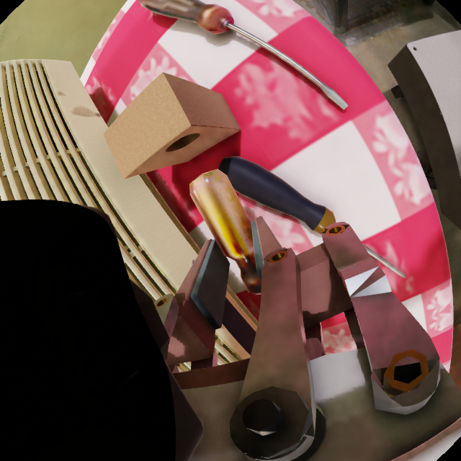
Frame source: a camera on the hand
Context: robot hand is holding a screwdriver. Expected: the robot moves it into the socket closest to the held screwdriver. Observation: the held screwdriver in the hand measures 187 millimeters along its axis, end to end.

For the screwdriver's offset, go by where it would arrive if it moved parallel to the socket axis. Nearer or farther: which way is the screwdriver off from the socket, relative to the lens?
Nearer
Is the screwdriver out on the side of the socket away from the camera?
No
